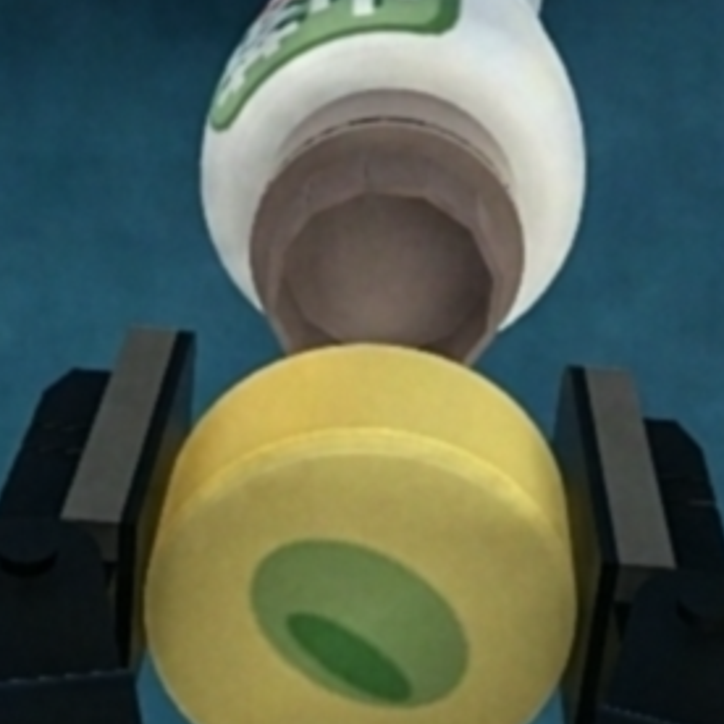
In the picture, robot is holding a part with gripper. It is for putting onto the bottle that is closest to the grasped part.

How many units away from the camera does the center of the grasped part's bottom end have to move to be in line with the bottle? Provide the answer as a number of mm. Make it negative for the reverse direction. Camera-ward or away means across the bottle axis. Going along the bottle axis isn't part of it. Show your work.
Leading end at [367, 513], bottle at [383, 294]
Gap along the axis ≈ 77.8 mm
Pushed straight on, it lands at [388, 234]
Its miss has a component of 60.4 px toward the camera
Scale that way ≈ 6.51 px/mm
Offset = 60.4 / 6.51 = 9.3 mm
So: 9.3
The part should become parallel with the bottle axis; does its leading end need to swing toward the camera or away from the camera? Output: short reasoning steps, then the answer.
If it were straight, the part would be seen about 30° from end-on
It's seen about 34° from end-on
Its tail end leans 34 - 30 = 4° away from the camera, so its leading end points toward the camera
So: Away
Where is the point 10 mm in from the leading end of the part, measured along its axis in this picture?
[363, 573]
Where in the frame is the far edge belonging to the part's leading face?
[354, 675]
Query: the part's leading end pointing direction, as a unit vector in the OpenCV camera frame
[-0.03, -0.36, 0.93]
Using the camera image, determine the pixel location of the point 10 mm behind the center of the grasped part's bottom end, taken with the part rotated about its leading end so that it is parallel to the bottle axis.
[363, 566]
